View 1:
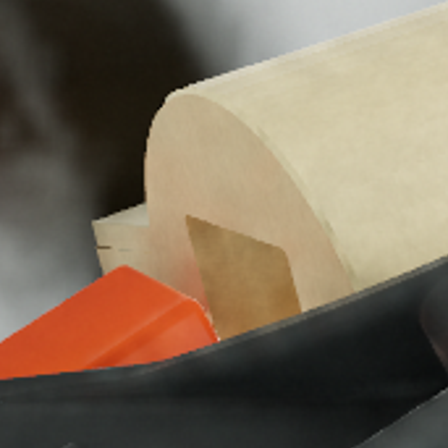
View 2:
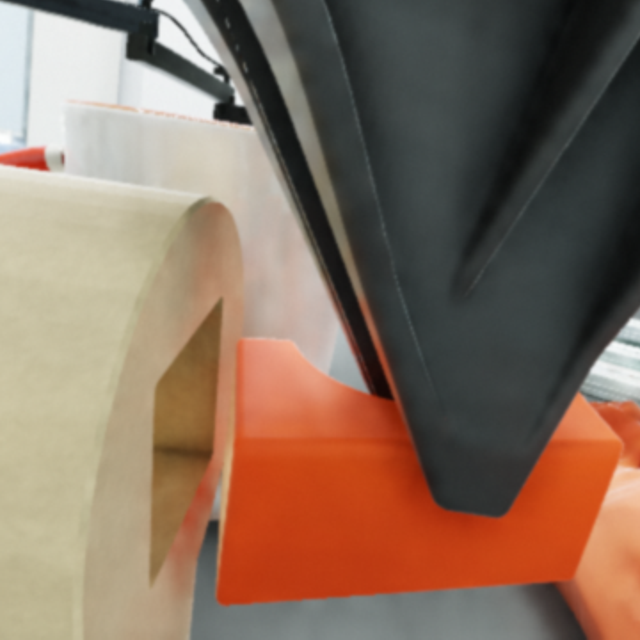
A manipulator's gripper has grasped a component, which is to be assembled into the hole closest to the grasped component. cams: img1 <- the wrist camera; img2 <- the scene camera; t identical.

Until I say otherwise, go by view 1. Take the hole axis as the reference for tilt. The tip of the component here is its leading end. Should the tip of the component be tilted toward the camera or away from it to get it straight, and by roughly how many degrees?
Away from the camera, 6°
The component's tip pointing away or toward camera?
toward
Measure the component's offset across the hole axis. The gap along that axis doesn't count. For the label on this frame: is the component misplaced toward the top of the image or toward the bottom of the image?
Bottom
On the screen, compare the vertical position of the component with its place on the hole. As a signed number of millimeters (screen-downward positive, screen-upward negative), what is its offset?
+0.7 mm
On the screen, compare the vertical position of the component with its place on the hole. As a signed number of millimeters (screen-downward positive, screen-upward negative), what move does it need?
-0.7 mm
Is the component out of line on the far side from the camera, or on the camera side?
On the far side from the camera, 8.8 mm.
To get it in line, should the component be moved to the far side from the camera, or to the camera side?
To the camera side, 8.8 mm.
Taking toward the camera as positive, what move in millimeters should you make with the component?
8.8 mm
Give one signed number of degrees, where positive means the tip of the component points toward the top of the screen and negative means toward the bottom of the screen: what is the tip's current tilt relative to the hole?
11
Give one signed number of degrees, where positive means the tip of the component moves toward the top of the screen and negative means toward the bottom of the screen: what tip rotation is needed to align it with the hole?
-11
